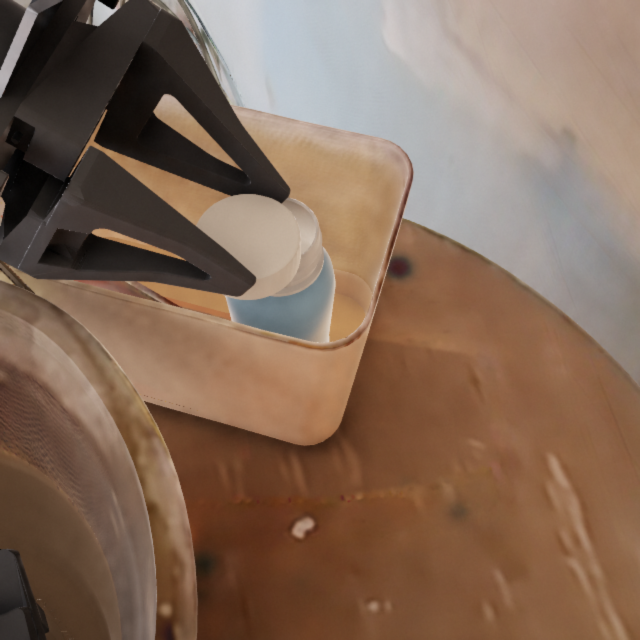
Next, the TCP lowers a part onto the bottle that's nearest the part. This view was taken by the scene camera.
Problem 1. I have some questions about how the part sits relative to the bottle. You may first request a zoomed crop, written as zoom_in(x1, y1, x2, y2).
zoom_in(130, 100, 390, 360)
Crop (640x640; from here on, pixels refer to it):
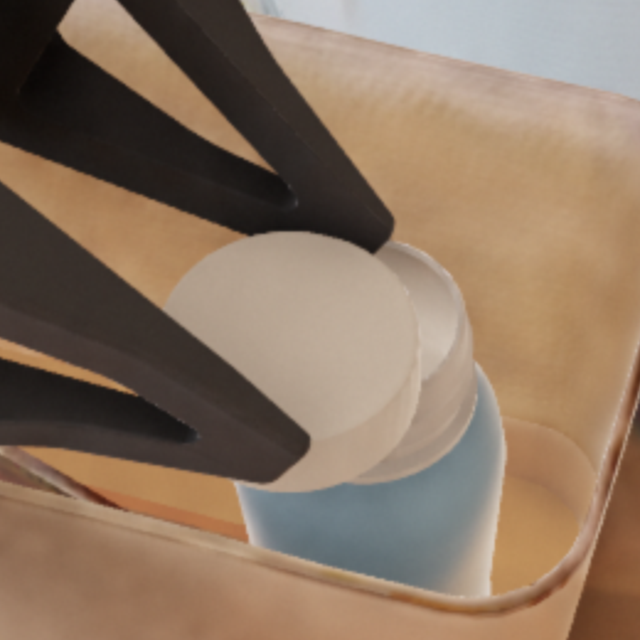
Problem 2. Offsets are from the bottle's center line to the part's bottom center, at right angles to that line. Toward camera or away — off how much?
12.9 mm toward the camera.
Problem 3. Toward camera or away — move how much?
12.9 mm away from the camera.
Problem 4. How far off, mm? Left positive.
11.8 mm
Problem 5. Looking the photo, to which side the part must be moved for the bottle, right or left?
Right
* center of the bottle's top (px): [360, 317]
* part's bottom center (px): [292, 383]
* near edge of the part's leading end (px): [300, 493]
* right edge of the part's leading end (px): [420, 374]
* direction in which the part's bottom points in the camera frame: [-0.02, 0.50, 0.87]
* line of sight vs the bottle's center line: 37.0°
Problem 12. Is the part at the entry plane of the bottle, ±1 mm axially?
yes
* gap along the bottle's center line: 1.0 mm
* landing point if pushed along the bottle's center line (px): [292, 387]
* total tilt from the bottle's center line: 1.4°
